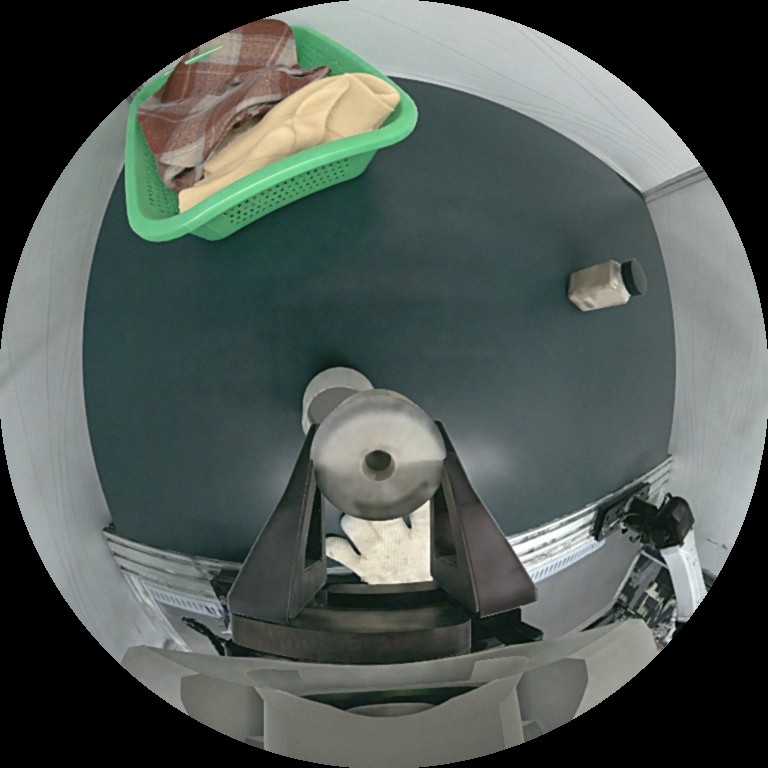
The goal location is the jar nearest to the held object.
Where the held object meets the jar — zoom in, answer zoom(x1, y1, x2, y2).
zoom(270, 330, 480, 540)
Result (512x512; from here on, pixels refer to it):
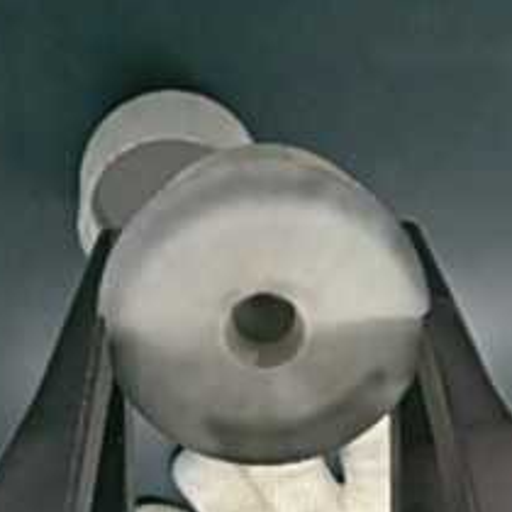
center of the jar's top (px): (170,227)
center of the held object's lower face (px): (262,267)
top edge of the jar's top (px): (168,132)
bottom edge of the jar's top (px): (173,315)
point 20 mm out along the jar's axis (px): (170,246)
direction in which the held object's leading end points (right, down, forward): [-0.03, -0.06, 1.00]
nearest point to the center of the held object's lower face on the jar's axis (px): (170,262)
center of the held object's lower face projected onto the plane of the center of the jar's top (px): (244,231)
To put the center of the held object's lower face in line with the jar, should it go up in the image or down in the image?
up
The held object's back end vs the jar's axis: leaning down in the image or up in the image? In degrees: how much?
0.7 degrees up
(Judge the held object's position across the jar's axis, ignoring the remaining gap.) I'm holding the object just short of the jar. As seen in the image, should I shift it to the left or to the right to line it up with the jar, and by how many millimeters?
To the left, 18.3 mm
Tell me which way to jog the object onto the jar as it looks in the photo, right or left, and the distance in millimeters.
Left, 18.3 millimeters
